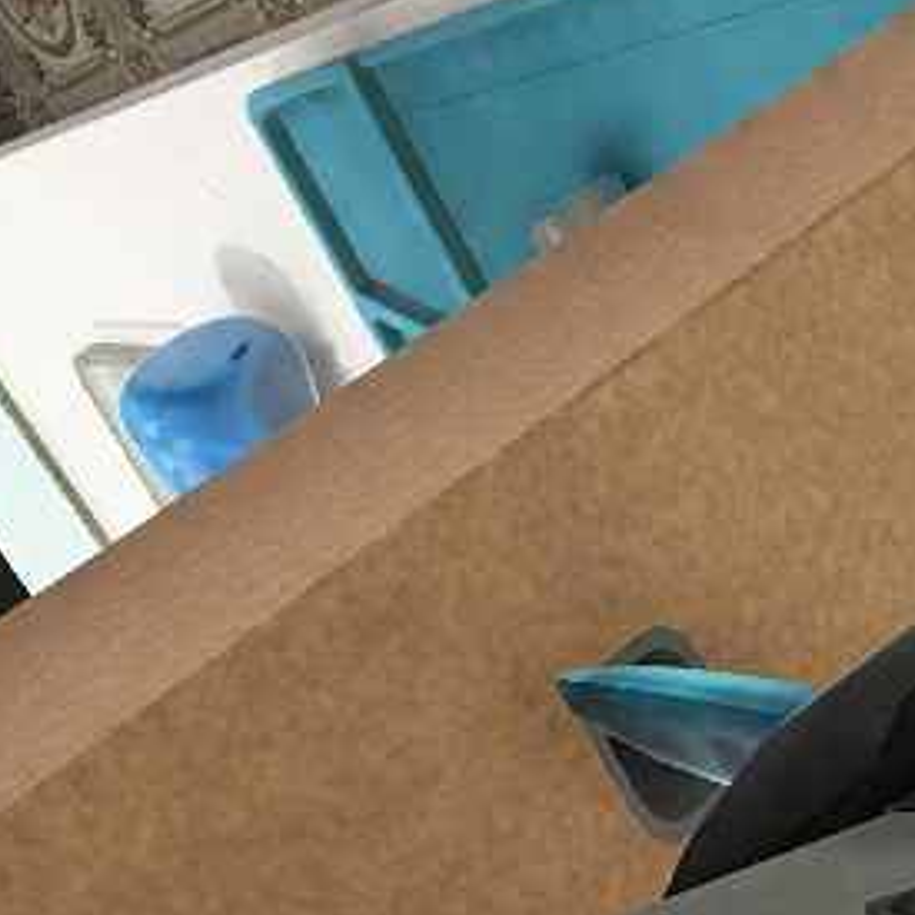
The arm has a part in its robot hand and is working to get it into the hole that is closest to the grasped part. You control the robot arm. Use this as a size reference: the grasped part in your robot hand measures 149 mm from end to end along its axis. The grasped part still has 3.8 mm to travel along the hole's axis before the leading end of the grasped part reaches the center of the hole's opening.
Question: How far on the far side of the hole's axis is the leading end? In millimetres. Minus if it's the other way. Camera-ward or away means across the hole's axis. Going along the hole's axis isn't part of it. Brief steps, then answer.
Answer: Leading end at (569, 694), hole at (667, 735)
Gap along the axis ≈ 3.8 mm
Pushed straight in, it lands at (540, 688)
Its miss has a component of 133.9 px towards the camera
Scale that way ≈ 11.43 px/mm
Offset = 133.9 / 11.43 = 11.7 mm
=> -11.7
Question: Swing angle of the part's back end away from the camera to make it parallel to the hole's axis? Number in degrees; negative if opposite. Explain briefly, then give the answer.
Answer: If it were straight, the part would be seen about 33° from end-on
It's seen about 33° from end-on
Its back end leans 33 - 33 = 0°
=> 0
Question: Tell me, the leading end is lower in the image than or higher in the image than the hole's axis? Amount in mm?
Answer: higher, 1.4 mm
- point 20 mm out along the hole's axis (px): (844, 775)
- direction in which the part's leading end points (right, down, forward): [-0.57, -0.10, 0.81]
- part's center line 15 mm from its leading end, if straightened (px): (699, 721)
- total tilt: 1°
